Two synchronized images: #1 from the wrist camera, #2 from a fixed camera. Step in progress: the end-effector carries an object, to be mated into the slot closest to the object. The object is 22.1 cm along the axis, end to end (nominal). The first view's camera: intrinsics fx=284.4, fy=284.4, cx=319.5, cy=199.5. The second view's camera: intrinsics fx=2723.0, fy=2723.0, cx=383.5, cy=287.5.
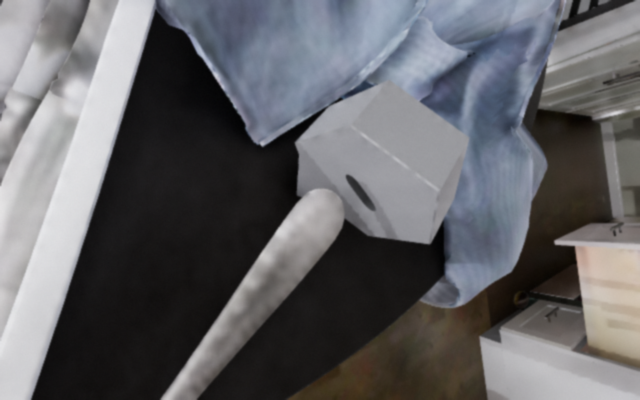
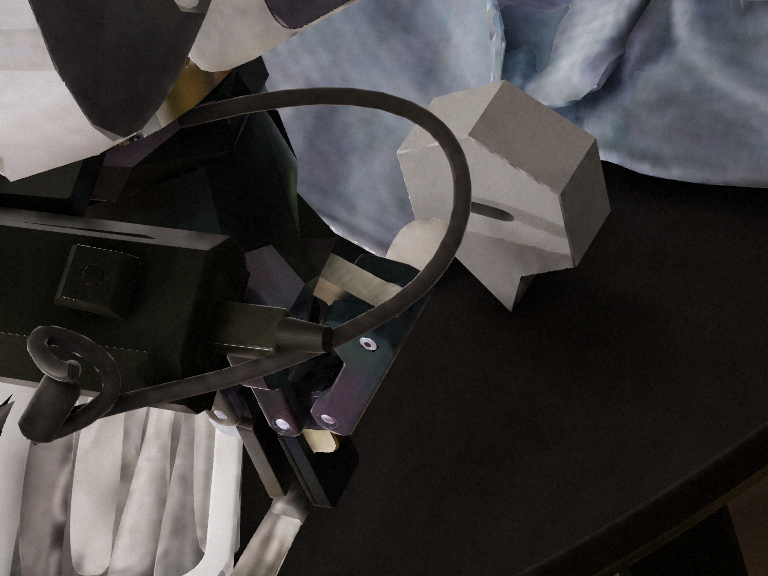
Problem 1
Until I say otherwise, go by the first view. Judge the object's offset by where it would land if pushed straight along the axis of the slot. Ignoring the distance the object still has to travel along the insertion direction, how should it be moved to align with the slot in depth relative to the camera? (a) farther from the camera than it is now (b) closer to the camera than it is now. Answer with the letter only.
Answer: a
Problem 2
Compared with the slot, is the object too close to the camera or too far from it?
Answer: Too close
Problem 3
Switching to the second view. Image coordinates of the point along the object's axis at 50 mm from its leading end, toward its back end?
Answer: (374, 341)
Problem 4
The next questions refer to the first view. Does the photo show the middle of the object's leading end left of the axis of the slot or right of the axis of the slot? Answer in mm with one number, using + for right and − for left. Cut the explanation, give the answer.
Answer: -7.1
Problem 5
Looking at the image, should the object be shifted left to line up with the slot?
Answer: No
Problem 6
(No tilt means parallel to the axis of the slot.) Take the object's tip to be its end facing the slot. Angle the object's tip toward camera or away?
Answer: away
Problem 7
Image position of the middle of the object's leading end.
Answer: (337, 195)
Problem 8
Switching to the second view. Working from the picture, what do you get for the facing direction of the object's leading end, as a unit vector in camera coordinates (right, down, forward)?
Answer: [0.40, -0.79, 0.45]
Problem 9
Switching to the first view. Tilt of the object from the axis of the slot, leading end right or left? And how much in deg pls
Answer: right, 1 deg
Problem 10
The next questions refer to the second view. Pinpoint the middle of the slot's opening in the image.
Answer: (485, 210)
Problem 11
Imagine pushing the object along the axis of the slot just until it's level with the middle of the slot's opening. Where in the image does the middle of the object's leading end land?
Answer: (453, 193)
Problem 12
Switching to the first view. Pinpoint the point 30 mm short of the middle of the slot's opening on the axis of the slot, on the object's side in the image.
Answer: (320, 250)
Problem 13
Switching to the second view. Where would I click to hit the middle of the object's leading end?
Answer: (436, 219)
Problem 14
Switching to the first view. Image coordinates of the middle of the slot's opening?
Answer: (361, 193)
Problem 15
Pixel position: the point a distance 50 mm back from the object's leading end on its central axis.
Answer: (247, 312)
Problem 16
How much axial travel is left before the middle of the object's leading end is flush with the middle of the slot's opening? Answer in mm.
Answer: 12.4 mm
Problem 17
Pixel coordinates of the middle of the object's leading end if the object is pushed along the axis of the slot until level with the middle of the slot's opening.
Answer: (354, 172)
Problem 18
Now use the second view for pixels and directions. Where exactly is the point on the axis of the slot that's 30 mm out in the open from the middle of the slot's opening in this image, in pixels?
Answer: (443, 274)
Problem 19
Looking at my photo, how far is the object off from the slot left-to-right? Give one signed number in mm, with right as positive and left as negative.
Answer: -12.0 mm
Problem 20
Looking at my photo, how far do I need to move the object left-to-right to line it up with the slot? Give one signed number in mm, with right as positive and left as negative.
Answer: +12.0 mm
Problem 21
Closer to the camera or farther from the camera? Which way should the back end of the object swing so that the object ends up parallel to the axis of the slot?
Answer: closer
